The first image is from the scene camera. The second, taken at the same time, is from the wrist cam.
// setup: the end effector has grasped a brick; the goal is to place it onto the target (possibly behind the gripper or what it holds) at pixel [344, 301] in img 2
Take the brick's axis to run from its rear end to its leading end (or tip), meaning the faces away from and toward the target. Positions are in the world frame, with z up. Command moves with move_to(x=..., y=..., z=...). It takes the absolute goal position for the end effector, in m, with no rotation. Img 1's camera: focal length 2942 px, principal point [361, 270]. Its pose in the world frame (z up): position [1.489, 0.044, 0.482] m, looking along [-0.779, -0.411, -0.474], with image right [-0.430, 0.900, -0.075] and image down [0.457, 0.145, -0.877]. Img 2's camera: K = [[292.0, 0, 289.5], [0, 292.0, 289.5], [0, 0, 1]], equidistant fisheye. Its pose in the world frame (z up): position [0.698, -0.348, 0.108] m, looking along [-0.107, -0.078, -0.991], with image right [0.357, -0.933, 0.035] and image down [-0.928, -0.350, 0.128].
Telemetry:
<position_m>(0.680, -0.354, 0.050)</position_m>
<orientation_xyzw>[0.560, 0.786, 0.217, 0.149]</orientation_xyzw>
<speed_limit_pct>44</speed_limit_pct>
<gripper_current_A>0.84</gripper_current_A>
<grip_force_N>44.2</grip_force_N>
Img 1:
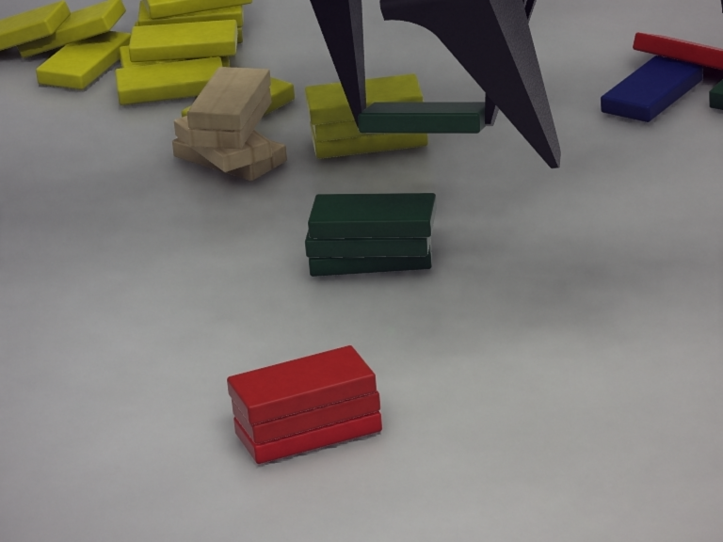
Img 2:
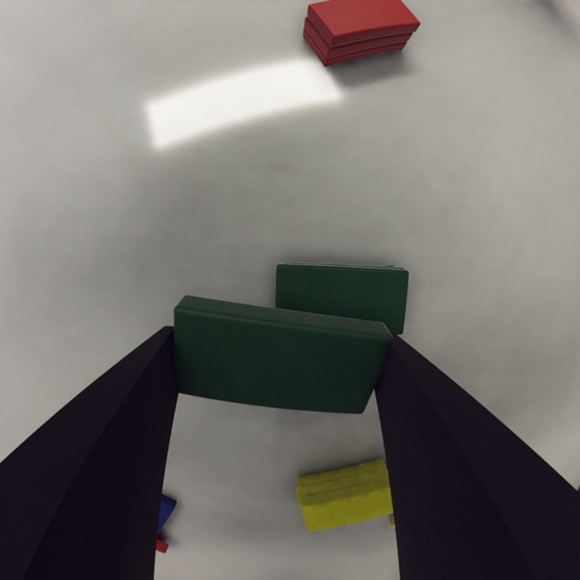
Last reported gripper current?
0.84 A
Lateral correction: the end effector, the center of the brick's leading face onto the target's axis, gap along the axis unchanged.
move_to(x=0.693, y=-0.370, z=0.050)
